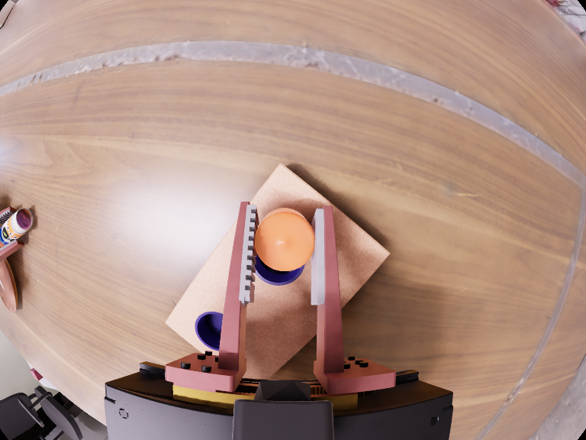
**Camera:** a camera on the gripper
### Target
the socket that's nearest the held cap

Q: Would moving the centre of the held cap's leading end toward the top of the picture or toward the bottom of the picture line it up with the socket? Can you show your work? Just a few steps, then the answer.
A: Leading end at [284, 233], socket at [277, 259]
Gap along the axis ≈ 5.0 mm
Pushed straight in, it lands at [285, 232]
Its miss has a component of 27.4 px toward the top of the picture
Scale that way ≈ 1.76 px/mm
Offset = 27.4 / 1.76 = 15.6 mm
So: down
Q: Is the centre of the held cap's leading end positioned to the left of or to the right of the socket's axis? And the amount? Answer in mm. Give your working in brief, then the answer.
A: Leading end at [284, 233], socket at [277, 259]
Gap along the axis ≈ 5.0 mm
Pushed straight in, it lands at [285, 232]
Its miss has a component of 8.0 px right
Scale that way ≈ 1.79 px/mm
Offset = 8.0 / 1.79 = 4.5 mm
So: right, 4.5 mm
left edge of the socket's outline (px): [253, 258]
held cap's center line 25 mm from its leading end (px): [285, 242]
